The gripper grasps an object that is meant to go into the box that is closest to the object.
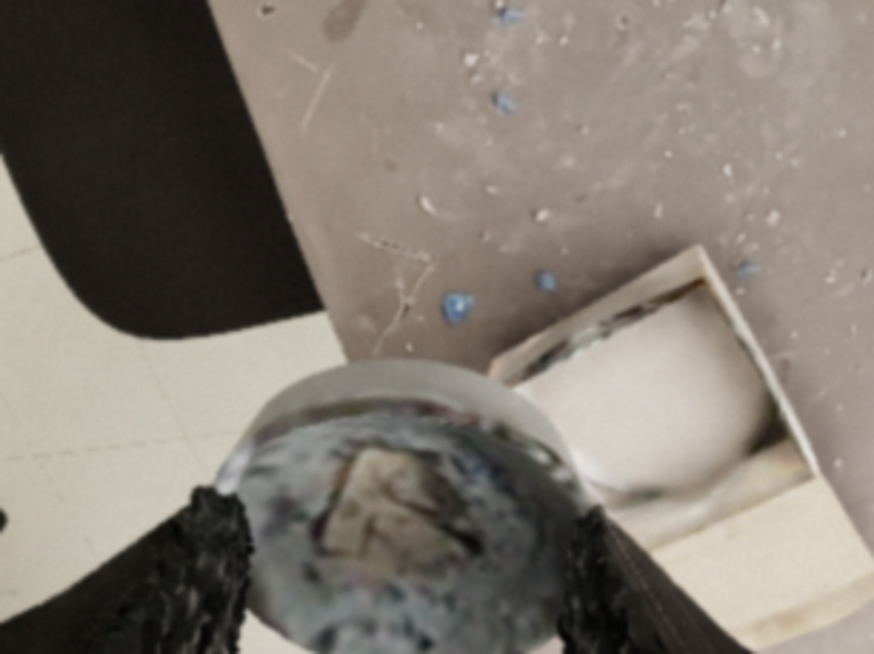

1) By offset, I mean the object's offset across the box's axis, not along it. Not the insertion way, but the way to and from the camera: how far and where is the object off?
16.2 mm too close to the camera

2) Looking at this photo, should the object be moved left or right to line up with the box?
It should be moved right.

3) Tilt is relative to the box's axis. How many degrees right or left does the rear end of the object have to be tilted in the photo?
11.0° left.
